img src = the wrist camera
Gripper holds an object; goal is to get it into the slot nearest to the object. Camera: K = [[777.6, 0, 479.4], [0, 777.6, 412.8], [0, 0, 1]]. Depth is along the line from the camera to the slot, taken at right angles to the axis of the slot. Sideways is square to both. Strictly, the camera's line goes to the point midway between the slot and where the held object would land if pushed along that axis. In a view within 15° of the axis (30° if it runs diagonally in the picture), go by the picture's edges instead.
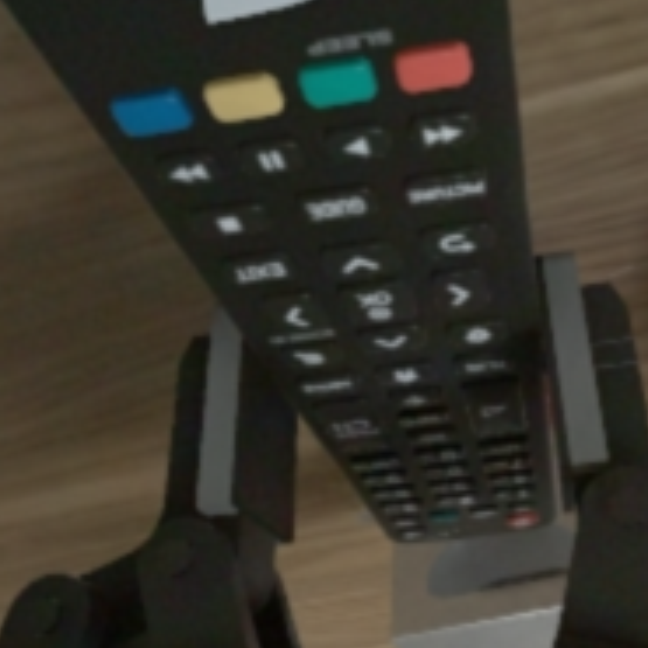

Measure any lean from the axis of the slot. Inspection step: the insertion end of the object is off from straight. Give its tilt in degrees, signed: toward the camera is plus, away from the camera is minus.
-15°

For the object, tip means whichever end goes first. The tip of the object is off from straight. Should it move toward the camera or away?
toward

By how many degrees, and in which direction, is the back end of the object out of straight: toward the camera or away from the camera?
15°, toward the camera

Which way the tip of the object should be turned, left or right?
It should be turned to the right.

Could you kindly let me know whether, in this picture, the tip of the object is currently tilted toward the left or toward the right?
The tip is tilted toward the left.

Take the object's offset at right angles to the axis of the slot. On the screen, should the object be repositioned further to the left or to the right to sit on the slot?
It should be repositioned further to the right.

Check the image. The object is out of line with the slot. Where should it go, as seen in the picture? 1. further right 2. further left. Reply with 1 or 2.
1

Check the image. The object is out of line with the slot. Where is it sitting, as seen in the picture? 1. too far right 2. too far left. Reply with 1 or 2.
2
